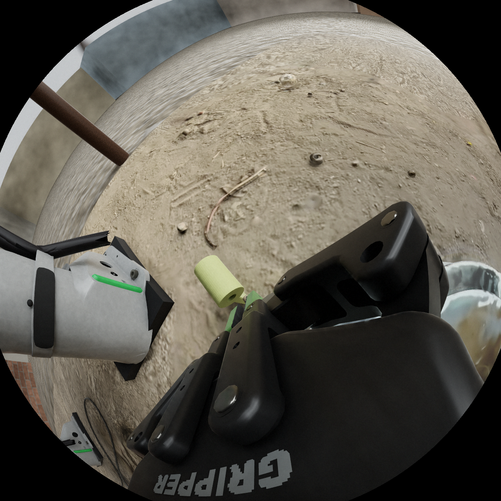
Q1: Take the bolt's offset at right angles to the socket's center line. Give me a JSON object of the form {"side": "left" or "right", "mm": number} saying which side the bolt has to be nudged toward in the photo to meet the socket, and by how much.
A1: {"side": "left", "mm": 9}
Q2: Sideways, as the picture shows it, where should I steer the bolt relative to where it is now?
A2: Further left
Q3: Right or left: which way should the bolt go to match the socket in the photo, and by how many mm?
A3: Left, 9 mm
